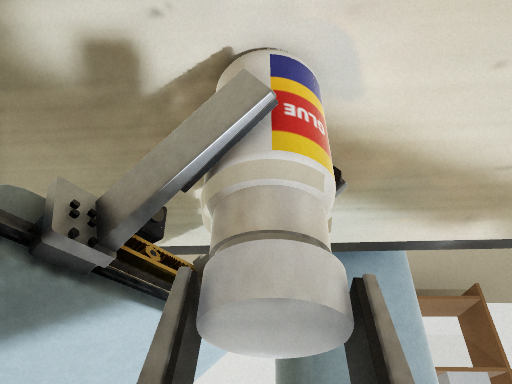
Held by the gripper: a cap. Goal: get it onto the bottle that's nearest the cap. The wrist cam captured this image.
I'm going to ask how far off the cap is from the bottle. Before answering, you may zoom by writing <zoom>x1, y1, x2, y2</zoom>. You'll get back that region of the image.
<zoom>130, 144, 370, 384</zoom>
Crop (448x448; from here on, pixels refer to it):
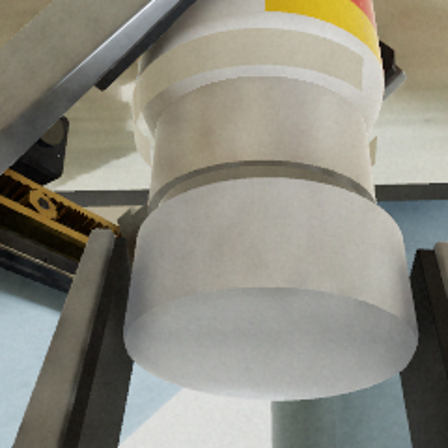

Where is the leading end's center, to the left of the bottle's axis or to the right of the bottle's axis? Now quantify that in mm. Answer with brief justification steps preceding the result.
Leading end at (268, 253), bottle at (261, 219)
Gap along the axis ≈ 7.0 mm
Pushed straight on, it lands at (268, 221)
Its miss has a component of 7.0 px to the right
Scale that way ≈ 4.89 px/mm
Offset = 7.0 / 4.89 = 1.4 mm
=> 1.4 mm right

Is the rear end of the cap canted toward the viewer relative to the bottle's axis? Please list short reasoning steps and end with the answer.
Leading end at (268, 253)
10 mm back along its center line: (269, 302)
If it were straight, that would be at (269, 304)
The difference has a component of 1.9 px toward the viewer
At about 1.77 px/mm, that's 1.9 / 1.77 = 1.1 mm
Its rear end leans asin(1.1 / 10) = 6° that way, so its leading end points away from the viewer
=> Yes

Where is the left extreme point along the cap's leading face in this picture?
(138, 253)

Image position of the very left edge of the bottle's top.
(147, 219)

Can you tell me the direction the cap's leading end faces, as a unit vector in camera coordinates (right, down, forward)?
[0.03, -0.73, 0.68]
